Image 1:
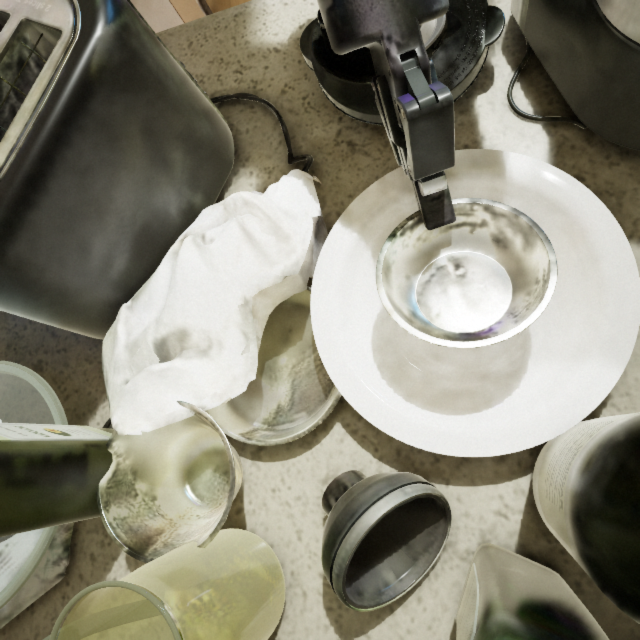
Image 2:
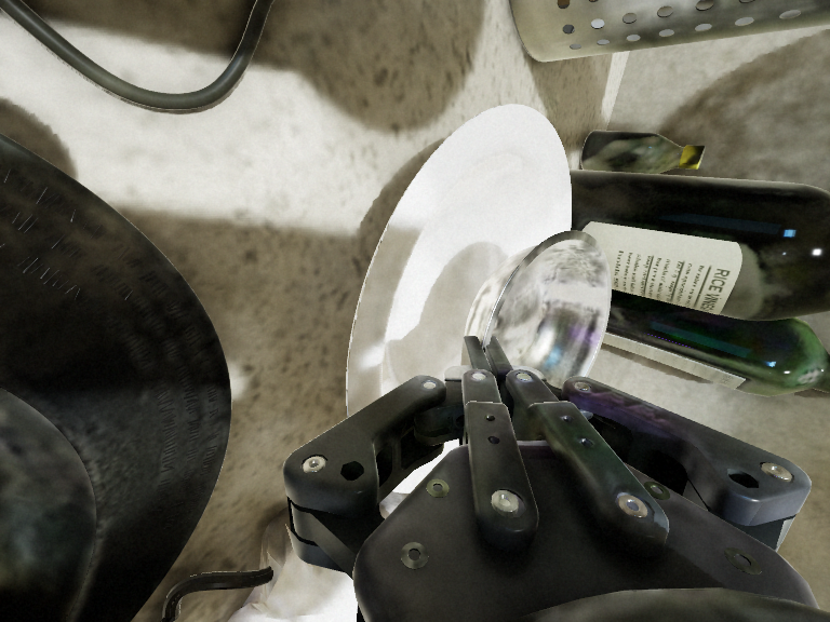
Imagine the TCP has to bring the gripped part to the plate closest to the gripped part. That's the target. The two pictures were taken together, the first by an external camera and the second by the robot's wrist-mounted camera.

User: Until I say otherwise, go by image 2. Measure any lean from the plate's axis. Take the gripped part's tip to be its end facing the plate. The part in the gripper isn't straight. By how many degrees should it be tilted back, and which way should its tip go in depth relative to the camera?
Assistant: 14°, tip toward the camera
